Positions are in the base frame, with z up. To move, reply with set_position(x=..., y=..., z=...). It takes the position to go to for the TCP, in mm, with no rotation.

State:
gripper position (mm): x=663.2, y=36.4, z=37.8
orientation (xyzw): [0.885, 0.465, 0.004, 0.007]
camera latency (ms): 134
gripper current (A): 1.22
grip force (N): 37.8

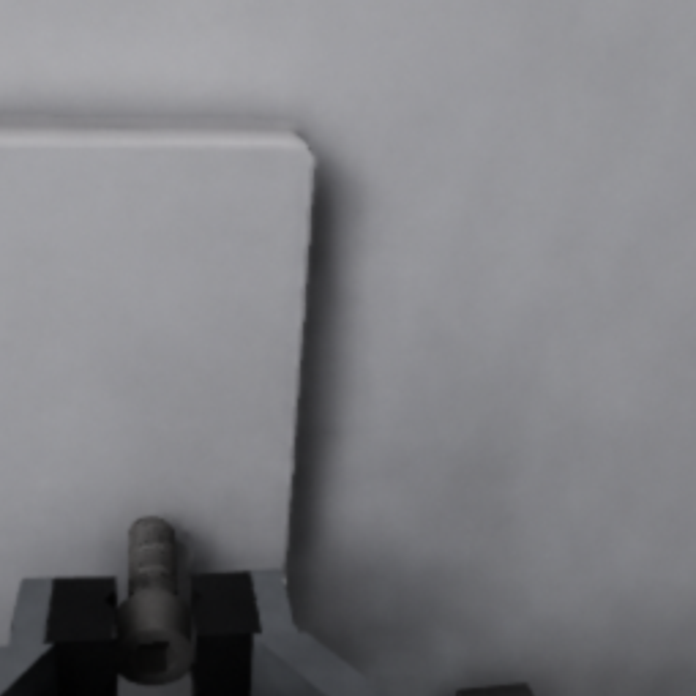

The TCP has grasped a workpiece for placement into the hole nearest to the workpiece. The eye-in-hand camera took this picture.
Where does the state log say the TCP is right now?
x=663.2, y=36.4, z=37.8
